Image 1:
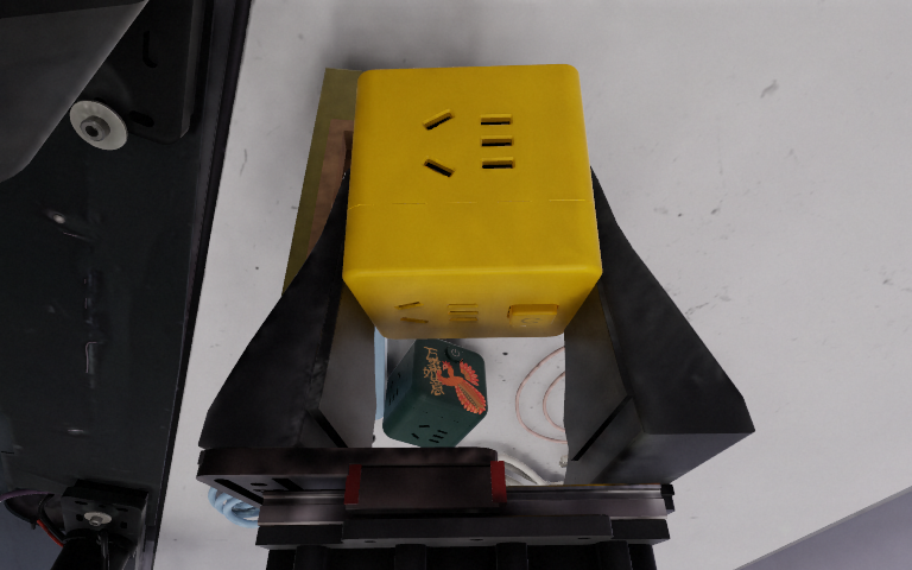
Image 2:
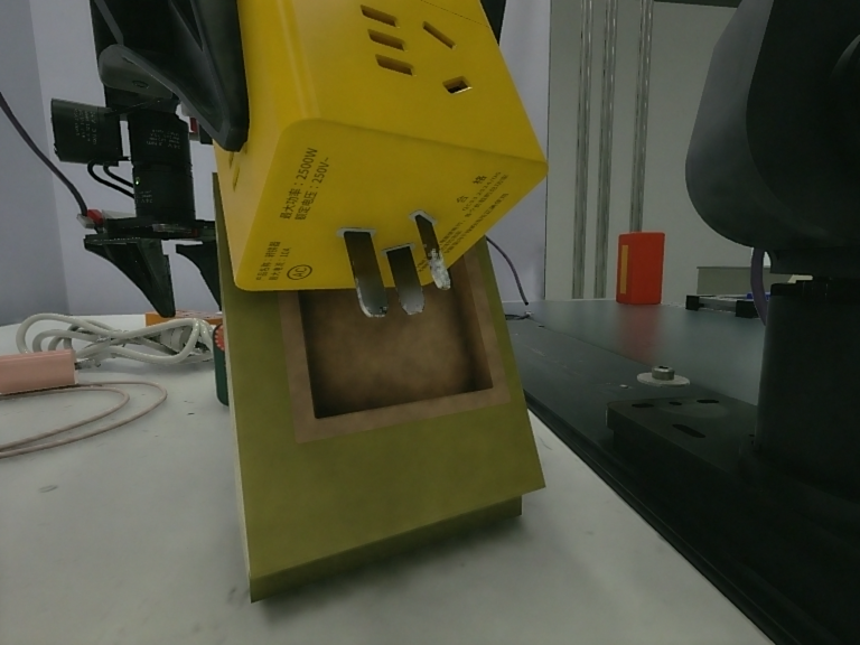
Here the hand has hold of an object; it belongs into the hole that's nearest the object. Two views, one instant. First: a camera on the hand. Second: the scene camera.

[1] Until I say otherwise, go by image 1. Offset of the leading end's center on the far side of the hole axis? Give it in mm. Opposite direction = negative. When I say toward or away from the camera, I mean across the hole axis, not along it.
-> -31.6

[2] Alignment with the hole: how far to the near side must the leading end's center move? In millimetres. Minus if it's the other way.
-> -31.6

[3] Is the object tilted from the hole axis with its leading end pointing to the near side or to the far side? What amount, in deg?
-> Far side, 6°

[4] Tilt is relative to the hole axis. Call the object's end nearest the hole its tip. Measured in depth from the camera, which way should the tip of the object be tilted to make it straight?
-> Toward the camera

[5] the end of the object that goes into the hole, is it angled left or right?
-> right

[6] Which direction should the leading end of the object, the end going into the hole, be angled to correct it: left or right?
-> left

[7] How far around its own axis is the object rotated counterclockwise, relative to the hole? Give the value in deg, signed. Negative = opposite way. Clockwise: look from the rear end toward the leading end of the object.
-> 2

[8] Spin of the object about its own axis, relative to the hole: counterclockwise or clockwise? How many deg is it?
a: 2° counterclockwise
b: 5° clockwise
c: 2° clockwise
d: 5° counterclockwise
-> a
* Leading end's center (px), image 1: (470, 258)
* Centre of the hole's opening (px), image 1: (413, 195)
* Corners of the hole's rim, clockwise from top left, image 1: (343, 130), (490, 142), (491, 267), (323, 256)
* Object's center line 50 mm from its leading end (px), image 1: (469, 181)
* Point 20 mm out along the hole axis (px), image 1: (414, 162)
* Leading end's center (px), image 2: (323, 204)
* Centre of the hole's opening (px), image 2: (396, 312)
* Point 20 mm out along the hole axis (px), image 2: (418, 291)
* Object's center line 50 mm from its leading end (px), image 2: (391, 70)
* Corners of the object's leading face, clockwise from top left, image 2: (210, 112), (382, 143), (424, 286), (239, 292)
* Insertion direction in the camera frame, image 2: [-0.40, 0.28, 0.87]
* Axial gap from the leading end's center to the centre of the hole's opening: 10.9 mm
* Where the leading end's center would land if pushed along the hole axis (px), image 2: (317, 221)
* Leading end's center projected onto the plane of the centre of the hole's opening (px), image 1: (467, 272)
